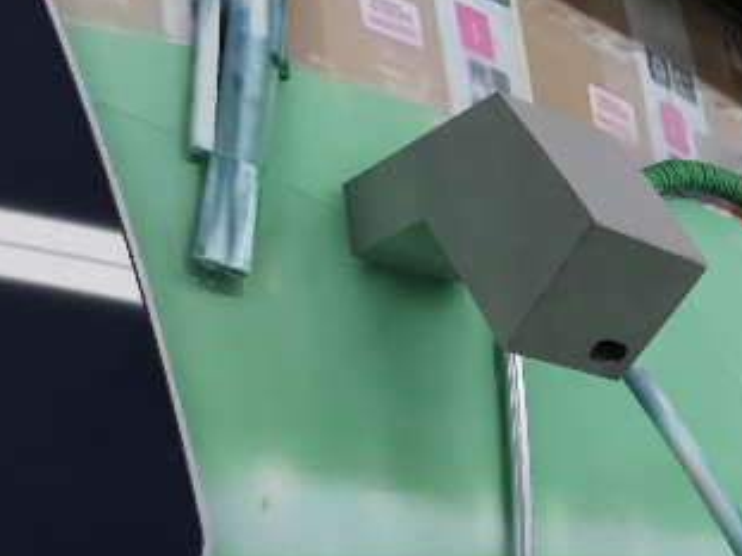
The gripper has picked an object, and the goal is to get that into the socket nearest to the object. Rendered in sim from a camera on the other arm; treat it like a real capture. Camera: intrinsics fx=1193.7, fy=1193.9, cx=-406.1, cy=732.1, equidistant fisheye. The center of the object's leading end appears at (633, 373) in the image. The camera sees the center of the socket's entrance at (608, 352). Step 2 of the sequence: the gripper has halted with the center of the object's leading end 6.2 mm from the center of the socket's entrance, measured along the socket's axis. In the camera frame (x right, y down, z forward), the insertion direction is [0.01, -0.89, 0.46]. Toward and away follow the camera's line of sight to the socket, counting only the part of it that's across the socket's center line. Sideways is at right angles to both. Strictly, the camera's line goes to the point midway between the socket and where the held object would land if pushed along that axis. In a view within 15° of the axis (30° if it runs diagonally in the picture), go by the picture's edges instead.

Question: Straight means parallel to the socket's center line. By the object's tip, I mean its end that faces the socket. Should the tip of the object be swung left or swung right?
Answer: It should be swung right.
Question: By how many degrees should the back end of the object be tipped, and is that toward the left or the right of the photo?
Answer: 6°, toward the left.
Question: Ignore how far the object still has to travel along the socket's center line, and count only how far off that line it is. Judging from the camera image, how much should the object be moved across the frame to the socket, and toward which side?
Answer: 2.8 mm toward the left
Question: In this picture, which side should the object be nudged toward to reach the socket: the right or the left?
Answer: It should be nudged toward the left.
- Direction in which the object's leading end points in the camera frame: [-0.11, -0.86, 0.49]
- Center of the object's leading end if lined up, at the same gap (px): (620, 373)
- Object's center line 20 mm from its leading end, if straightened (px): (673, 444)
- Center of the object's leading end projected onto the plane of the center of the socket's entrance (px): (621, 352)
